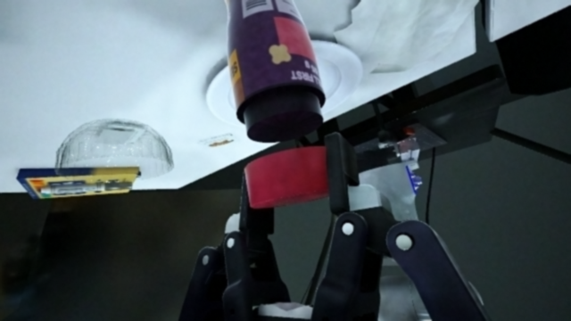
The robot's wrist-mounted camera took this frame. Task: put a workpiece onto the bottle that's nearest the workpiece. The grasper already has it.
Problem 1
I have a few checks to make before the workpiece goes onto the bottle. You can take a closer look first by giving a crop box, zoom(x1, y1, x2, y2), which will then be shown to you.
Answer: zoom(220, 70, 370, 220)
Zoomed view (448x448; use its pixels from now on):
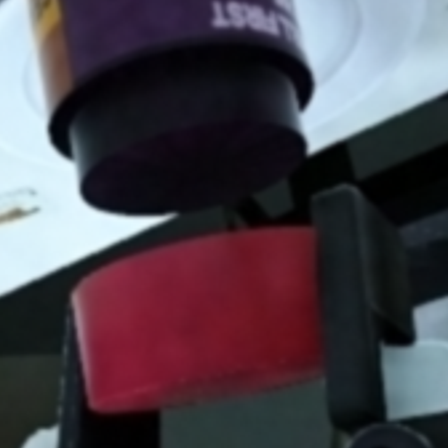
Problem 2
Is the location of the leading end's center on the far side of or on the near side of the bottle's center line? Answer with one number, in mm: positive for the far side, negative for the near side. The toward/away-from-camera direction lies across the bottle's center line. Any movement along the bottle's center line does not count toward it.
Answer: 0.3
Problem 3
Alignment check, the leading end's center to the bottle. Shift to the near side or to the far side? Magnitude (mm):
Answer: 0.3 mm to the near side
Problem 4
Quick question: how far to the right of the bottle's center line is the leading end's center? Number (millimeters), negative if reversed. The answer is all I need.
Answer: -0.4
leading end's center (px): [212, 274]
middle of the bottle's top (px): [194, 175]
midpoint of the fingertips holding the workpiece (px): [226, 247]
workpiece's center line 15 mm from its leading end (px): [228, 357]
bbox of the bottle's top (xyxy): [79, 121, 308, 216]
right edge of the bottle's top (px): [309, 151]
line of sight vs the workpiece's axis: 77°
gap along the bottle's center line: 18.7 mm
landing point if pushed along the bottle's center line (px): [192, 176]
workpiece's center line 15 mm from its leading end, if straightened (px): [230, 357]
